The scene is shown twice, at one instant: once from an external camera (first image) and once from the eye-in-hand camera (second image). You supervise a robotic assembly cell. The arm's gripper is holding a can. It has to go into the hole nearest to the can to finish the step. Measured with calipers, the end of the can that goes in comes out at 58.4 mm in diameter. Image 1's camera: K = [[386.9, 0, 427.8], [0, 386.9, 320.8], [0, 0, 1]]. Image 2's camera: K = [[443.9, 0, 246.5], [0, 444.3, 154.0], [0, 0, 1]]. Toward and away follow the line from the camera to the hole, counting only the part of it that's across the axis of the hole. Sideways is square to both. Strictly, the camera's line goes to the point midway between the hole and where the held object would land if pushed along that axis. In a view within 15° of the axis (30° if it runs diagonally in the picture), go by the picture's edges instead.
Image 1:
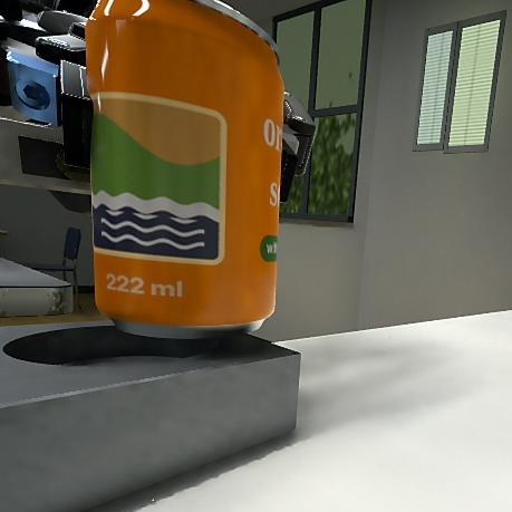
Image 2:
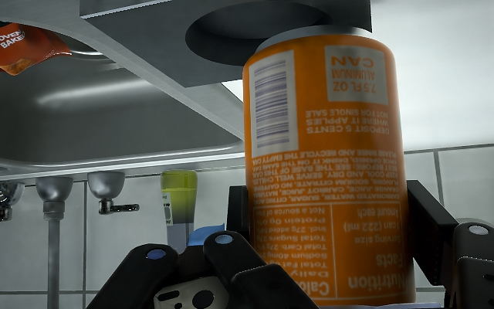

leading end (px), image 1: (194, 324)
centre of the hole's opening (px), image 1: (124, 342)
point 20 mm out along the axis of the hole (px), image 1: (124, 286)
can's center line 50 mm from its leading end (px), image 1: (194, 192)
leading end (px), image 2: (315, 51)
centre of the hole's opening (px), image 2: (260, 38)
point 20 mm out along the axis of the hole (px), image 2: (263, 87)
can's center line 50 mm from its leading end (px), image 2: (323, 177)
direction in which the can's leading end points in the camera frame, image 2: [-0.03, -0.99, 0.16]
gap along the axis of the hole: 0.0060 m
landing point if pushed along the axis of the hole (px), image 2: (314, 36)
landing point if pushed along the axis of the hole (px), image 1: (193, 339)

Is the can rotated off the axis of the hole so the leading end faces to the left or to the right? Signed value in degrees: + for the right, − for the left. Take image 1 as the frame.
1

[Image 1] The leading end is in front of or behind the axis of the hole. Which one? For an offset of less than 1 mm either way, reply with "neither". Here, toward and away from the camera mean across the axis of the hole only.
behind

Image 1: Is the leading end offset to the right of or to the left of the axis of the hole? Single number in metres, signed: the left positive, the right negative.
-0.0214

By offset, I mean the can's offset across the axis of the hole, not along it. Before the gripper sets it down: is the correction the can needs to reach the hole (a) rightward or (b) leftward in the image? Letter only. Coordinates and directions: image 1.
b

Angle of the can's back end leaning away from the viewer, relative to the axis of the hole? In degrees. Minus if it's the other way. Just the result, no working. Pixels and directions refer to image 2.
0

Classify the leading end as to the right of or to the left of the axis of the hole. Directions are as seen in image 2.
right

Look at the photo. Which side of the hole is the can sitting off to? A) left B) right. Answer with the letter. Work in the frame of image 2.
B

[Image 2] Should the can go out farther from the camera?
No

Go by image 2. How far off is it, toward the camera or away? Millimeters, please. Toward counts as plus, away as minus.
-2.9 mm
